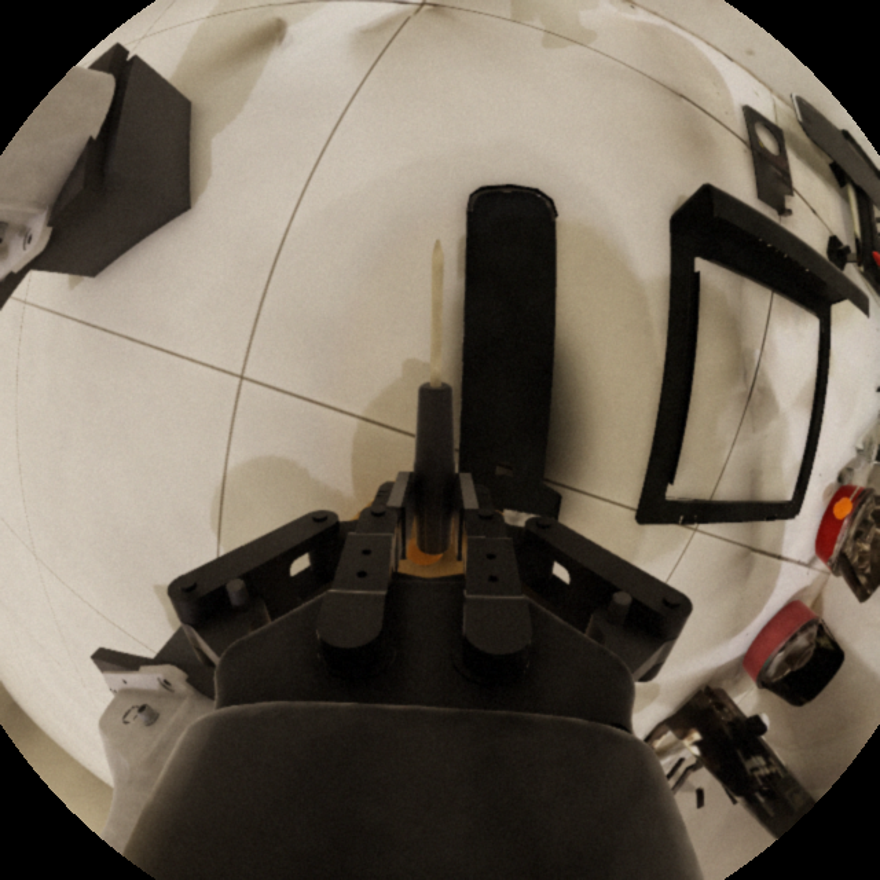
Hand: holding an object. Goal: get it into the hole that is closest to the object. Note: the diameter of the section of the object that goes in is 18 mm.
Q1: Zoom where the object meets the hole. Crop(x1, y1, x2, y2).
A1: crop(330, 410, 520, 600)
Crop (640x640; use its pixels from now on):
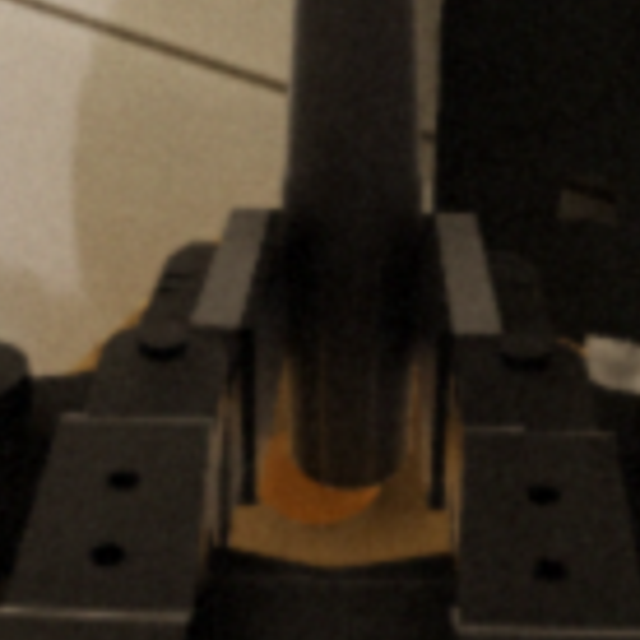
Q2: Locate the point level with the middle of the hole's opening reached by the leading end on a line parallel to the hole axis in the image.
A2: [348, 471]
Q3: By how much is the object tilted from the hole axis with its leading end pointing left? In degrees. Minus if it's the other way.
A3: -1
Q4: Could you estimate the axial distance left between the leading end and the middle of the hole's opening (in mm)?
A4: 2.8
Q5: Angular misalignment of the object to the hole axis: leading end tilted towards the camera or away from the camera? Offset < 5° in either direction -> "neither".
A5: Towards
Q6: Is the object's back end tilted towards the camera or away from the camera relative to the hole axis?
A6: Away
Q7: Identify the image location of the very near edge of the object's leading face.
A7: [348, 498]
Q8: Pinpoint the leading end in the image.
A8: [349, 459]
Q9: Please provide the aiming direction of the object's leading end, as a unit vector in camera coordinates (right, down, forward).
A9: [-0.02, 0.89, 0.46]
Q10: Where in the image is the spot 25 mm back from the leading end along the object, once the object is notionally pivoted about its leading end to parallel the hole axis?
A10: [354, 341]
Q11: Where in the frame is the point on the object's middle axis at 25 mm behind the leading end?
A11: [350, 326]
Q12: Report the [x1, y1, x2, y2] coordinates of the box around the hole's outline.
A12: [254, 424, 380, 523]
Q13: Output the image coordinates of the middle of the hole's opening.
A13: [317, 472]
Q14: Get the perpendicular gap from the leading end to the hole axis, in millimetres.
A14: 4.6
